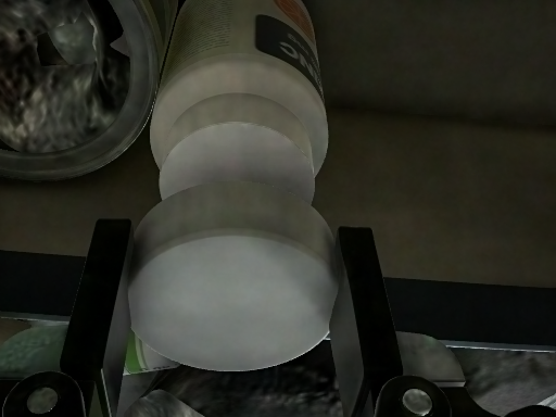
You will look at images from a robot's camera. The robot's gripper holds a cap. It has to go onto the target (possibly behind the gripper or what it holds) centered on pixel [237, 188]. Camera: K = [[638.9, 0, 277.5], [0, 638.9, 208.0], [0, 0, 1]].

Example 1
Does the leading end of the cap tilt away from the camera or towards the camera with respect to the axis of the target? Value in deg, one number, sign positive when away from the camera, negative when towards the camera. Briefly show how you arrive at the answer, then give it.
If it were straight, the cap would be seen about 44° from end-on
It's seen about 46° from end-on
Its rear end leans 46 - 44 = 2° away from the camera, so its leading end points towards the camera
=> -2

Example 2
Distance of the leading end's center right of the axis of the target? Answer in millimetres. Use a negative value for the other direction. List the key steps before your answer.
Leading end at [234, 258], target at [237, 188]
Gap along the axis ≈ 26.0 mm
Pushed straight on, it lands at [237, 189]
Its miss has a component of 0.1 px left
Scale that way ≈ 3.81 px/mm
Offset = 0.1 / 3.81 = 0.0 mm
=> 0.0

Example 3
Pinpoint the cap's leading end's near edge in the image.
[237, 179]

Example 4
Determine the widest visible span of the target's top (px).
156 px

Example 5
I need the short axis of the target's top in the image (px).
122 px

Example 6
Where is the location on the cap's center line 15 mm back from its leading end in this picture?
[233, 308]

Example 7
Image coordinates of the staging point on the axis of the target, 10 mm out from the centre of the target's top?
[236, 213]

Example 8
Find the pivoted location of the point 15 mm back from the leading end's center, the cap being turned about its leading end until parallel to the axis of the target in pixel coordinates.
[231, 306]

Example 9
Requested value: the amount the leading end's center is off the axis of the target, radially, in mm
0.2 mm
